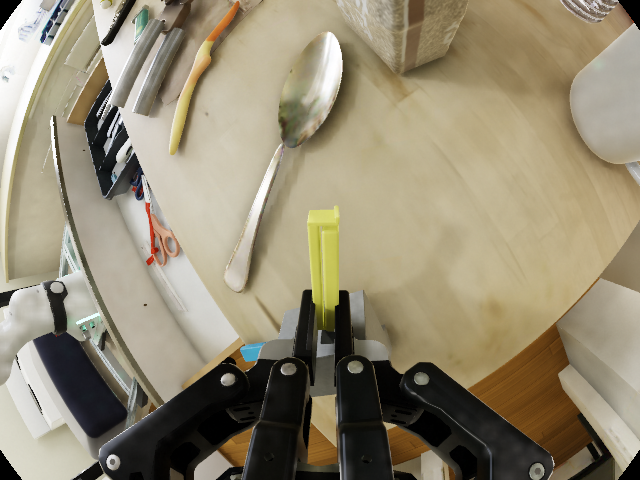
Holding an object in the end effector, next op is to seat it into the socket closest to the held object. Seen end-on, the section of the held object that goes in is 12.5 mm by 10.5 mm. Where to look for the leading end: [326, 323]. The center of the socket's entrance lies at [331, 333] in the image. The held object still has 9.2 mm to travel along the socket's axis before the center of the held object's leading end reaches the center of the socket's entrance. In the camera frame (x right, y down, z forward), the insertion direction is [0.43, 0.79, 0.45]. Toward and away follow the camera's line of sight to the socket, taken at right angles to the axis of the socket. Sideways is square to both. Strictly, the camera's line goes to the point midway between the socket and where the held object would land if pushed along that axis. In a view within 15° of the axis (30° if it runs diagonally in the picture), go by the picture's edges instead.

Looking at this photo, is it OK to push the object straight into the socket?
No. Tilt the object's rear end 20.8 deg left and 9.8 deg to the far side, pivoting on its leading end. Twist it 3.1 deg clockwise, as seen from its rear end. Move the object 0.7 mm left and 2.2 mm to the far side. Then slide it straight in.
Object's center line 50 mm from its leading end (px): [323, 226]
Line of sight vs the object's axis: 41.9 deg
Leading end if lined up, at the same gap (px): [323, 321]
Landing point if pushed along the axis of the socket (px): [334, 334]
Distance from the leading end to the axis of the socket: 2.3 mm
